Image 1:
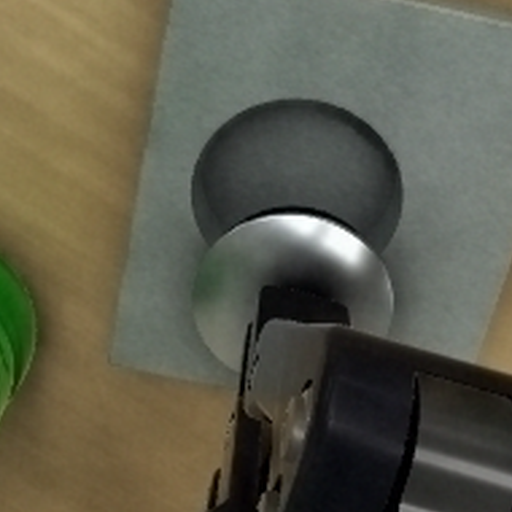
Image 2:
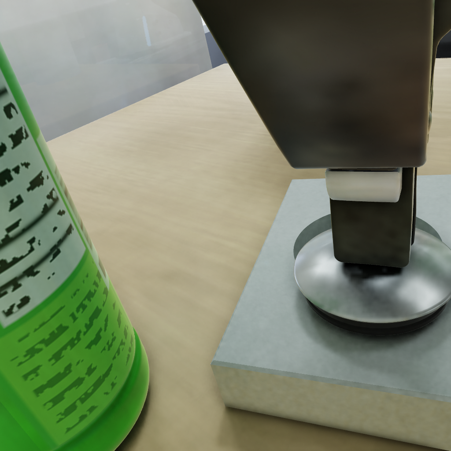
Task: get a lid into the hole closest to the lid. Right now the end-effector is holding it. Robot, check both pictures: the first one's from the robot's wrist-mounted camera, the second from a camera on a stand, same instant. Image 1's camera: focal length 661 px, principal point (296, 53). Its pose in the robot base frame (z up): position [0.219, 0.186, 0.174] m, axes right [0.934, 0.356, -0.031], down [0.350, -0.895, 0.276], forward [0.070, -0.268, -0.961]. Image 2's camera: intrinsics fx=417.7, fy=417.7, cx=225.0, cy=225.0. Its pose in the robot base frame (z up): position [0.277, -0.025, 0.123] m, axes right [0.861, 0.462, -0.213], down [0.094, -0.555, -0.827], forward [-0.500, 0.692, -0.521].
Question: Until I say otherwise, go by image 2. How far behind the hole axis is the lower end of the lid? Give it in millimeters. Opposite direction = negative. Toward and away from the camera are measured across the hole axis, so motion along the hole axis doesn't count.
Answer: -24.1

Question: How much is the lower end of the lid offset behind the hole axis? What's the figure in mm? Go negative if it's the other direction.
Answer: -24.1
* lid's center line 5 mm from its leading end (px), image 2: (372, 272)

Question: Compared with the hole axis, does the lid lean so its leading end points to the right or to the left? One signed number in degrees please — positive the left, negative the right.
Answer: 0.7

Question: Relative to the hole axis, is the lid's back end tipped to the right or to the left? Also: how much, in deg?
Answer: right, 0.7°
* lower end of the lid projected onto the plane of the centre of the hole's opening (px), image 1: (293, 280)
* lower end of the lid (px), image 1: (293, 283)
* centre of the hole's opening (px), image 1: (296, 198)
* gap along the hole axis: 1.5 mm
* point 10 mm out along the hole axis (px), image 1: (295, 218)
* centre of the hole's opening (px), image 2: (364, 244)
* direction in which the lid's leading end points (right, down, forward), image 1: [0.02, -0.27, 0.96]
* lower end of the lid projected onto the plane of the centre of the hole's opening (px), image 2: (372, 287)
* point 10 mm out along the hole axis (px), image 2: (363, 223)
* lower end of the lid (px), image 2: (372, 283)
